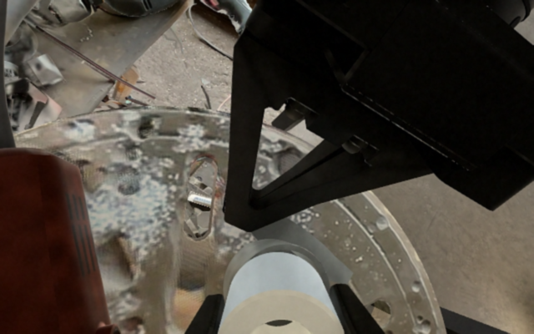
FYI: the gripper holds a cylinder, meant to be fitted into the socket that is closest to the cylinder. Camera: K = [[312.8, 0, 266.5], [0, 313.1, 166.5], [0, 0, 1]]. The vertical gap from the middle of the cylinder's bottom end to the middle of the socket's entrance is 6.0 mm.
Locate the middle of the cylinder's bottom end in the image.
(277, 298)

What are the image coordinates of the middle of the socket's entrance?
(283, 297)

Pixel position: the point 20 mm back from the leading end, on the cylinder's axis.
(279, 330)

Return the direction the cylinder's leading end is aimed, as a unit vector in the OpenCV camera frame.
[0.00, -0.05, 1.00]

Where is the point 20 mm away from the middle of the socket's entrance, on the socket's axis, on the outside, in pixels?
(303, 314)

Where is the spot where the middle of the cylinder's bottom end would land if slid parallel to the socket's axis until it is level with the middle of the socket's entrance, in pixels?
(272, 294)

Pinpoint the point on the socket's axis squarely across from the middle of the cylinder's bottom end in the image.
(288, 302)

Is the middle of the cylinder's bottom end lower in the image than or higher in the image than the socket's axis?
higher

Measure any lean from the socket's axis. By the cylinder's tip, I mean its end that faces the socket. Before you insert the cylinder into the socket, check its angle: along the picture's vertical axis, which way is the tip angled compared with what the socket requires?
Up

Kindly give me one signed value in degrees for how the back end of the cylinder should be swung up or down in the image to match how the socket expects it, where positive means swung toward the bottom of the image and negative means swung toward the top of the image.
-11°

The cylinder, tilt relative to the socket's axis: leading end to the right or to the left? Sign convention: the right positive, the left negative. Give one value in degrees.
15

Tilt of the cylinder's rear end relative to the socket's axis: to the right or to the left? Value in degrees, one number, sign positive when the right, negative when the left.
-15
